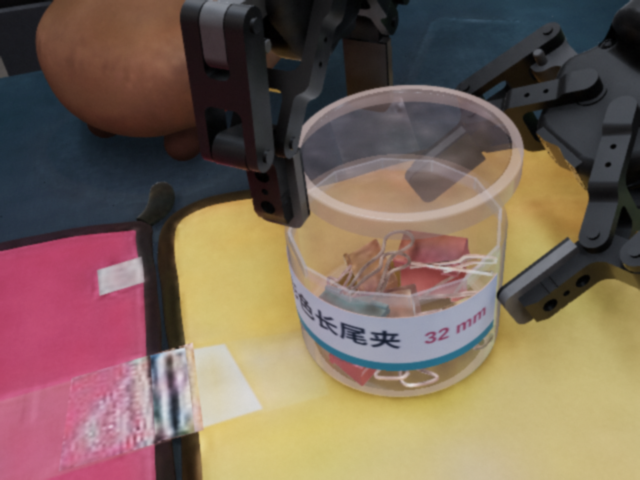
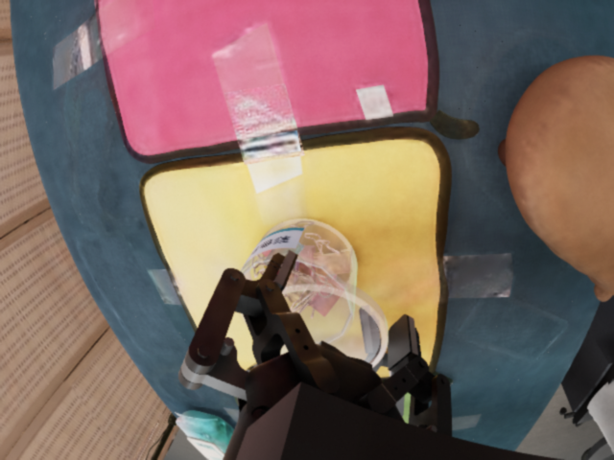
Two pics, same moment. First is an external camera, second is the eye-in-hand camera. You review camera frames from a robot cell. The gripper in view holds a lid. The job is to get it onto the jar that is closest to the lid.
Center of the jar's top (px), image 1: [394, 220]
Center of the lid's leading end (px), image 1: [405, 163]
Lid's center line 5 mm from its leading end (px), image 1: [404, 153]
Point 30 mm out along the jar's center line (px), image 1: [391, 163]
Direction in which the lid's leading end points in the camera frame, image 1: [0.09, 0.74, 0.67]
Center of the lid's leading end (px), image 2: [318, 331]
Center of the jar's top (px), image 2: [291, 308]
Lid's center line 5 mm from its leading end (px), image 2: [317, 336]
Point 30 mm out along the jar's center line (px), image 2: [282, 336]
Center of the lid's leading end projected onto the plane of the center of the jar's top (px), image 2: [321, 319]
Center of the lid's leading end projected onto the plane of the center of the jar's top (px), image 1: [405, 186]
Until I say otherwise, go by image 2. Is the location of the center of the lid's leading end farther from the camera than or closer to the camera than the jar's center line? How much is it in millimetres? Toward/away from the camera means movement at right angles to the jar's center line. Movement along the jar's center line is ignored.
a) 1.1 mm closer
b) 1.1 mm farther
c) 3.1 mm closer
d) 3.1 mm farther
d
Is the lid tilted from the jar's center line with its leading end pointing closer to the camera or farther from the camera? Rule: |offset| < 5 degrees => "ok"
ok
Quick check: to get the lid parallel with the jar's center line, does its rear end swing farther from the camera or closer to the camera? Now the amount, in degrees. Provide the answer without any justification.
0 degrees
